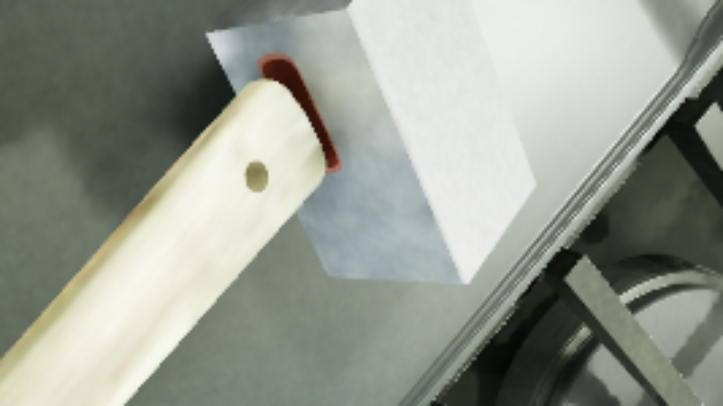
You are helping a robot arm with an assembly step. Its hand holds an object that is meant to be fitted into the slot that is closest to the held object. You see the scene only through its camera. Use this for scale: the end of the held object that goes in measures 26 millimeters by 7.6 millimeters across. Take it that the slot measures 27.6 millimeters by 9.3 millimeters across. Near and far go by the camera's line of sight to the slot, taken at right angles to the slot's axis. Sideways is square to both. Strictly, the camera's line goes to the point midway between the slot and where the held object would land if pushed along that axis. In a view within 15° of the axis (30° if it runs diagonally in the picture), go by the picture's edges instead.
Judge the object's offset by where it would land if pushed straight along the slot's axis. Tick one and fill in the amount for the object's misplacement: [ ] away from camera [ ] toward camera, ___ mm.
Toward camera, 2 mm
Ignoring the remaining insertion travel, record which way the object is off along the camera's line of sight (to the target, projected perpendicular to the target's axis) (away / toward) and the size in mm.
Toward, 2 mm
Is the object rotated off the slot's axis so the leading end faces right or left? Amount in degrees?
0 deg
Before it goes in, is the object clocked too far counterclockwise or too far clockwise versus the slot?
counterclockwise
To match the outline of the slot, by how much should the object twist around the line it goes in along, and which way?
Clockwise, 6°.
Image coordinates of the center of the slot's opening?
(300, 115)
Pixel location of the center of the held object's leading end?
(297, 119)
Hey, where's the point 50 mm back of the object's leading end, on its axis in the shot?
(159, 279)
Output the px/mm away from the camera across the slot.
3.2
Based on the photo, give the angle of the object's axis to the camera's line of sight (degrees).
50 deg
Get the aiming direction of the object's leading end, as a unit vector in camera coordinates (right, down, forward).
[0.59, -0.70, 0.42]
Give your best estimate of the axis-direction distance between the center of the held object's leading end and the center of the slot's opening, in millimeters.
3 mm
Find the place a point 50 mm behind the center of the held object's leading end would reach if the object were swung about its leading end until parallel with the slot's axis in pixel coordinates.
(158, 278)
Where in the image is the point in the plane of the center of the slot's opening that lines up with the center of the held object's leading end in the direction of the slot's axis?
(305, 110)
